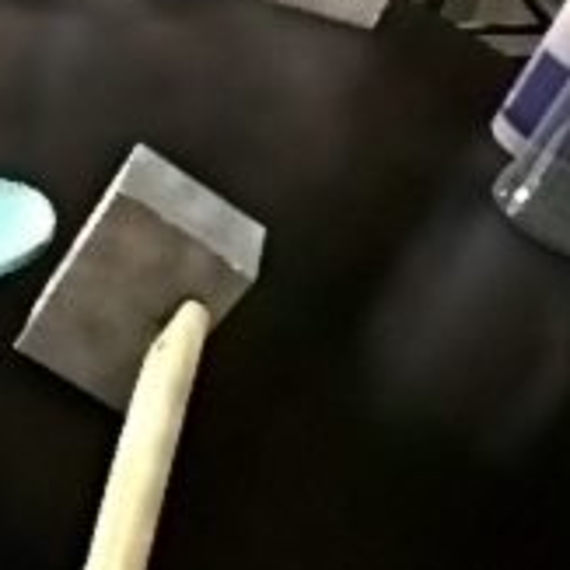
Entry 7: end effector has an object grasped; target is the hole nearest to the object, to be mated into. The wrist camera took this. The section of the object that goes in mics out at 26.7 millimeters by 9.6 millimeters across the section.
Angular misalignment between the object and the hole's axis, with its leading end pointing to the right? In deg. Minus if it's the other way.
-1

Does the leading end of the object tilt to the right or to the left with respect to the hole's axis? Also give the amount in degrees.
1° left

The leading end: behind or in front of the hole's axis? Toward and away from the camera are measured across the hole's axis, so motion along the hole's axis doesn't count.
in front

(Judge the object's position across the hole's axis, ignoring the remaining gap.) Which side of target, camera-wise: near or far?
Near.
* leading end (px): x=179, y=331
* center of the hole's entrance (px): x=172, y=322
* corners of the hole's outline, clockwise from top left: x=182, y=285, x=208, y=302, x=164, y=357, x=138, y=341
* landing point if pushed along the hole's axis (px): x=187, y=302
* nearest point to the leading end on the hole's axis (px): x=163, y=351
